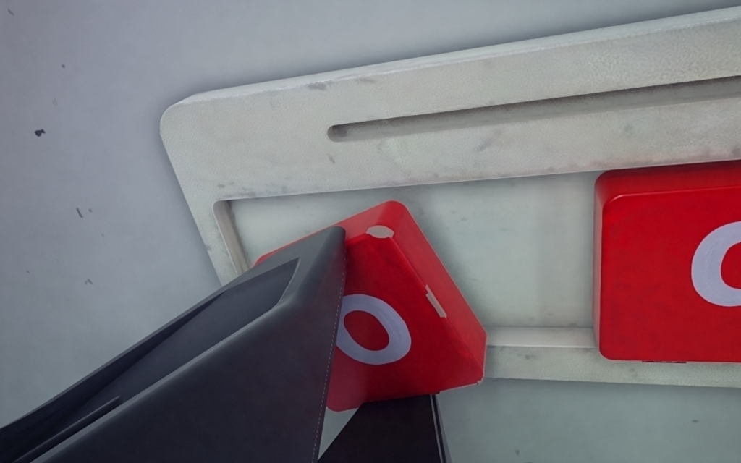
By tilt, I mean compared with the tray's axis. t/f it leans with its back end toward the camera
false

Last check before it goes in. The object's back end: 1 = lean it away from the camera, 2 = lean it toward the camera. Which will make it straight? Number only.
2

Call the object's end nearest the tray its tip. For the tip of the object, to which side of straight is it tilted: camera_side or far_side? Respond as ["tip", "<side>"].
["tip", "camera_side"]

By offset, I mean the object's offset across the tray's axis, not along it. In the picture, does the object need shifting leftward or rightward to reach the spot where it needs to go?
It needs shifting rightward.

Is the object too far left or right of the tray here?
left

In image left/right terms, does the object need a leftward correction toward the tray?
No

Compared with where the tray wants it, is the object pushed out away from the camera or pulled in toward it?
Pushed out

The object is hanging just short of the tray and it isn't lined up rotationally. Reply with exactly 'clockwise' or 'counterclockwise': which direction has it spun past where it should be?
counterclockwise

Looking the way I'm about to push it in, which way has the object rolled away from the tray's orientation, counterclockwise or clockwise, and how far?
Counterclockwise, 21.1°.

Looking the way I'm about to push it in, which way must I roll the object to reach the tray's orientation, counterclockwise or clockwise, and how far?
Clockwise, 21.1°.

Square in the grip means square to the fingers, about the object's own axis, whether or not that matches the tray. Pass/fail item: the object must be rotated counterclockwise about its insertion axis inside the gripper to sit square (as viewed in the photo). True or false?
False

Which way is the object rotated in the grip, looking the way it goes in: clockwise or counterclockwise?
counterclockwise

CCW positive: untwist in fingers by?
-5.6°
